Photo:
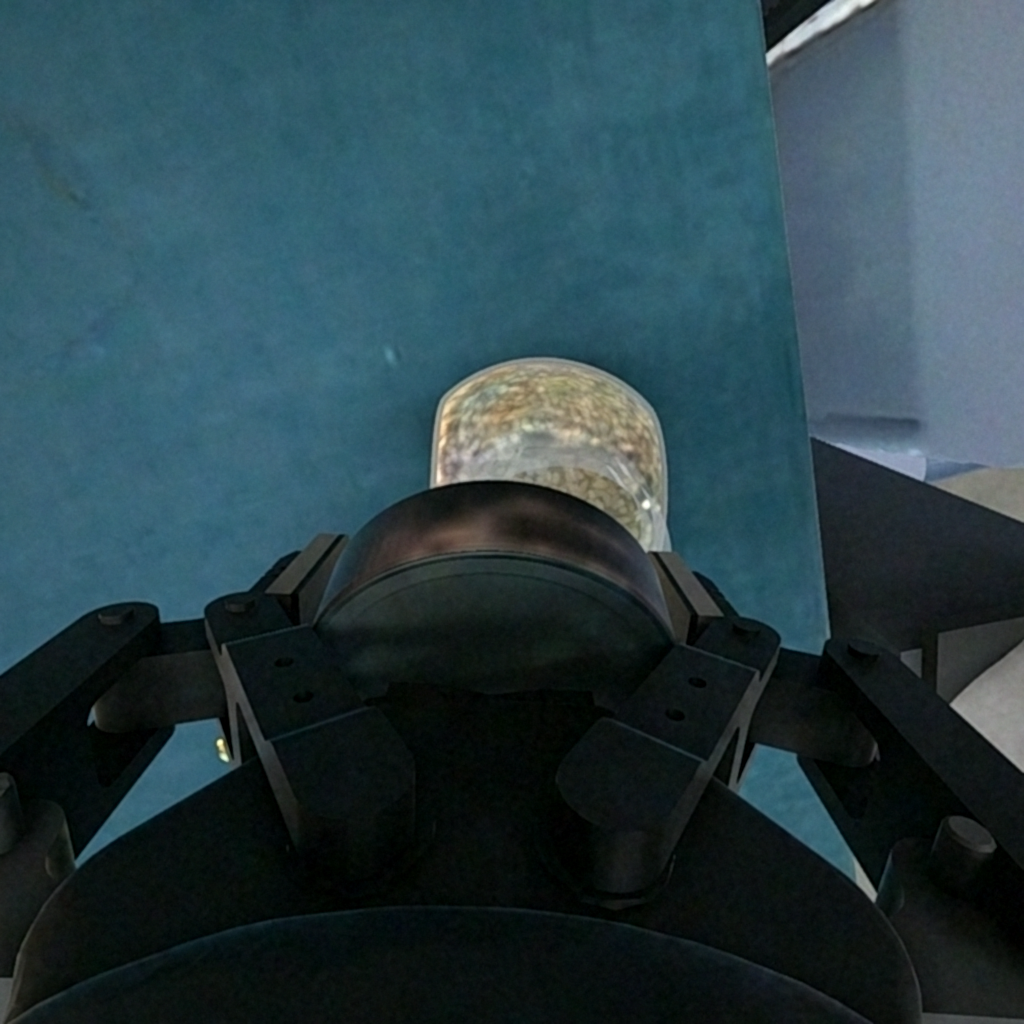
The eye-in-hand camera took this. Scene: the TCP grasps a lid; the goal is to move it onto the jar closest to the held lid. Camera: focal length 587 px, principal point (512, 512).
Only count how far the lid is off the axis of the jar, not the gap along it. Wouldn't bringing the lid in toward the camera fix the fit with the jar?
No

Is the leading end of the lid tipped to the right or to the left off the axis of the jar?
right

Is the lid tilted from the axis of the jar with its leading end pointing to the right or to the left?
right

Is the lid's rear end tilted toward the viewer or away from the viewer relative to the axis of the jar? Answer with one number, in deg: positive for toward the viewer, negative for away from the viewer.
-14

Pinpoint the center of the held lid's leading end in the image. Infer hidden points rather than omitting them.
(495, 618)

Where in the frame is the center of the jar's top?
(555, 568)

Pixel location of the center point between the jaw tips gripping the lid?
(497, 572)

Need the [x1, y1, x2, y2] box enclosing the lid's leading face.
[330, 478, 661, 722]

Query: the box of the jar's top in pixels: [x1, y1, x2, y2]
[437, 453, 671, 668]

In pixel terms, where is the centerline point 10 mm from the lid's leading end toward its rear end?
(494, 656)

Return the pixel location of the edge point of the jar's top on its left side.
(438, 581)

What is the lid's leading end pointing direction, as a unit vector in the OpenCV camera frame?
[0.01, -0.55, 0.83]

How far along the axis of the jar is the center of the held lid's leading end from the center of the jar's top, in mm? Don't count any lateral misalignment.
34.5 mm

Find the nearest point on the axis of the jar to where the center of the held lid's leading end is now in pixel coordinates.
(570, 639)

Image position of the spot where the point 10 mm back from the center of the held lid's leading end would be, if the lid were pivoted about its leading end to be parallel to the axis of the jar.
(495, 646)

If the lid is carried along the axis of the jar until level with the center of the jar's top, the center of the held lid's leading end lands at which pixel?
(496, 551)
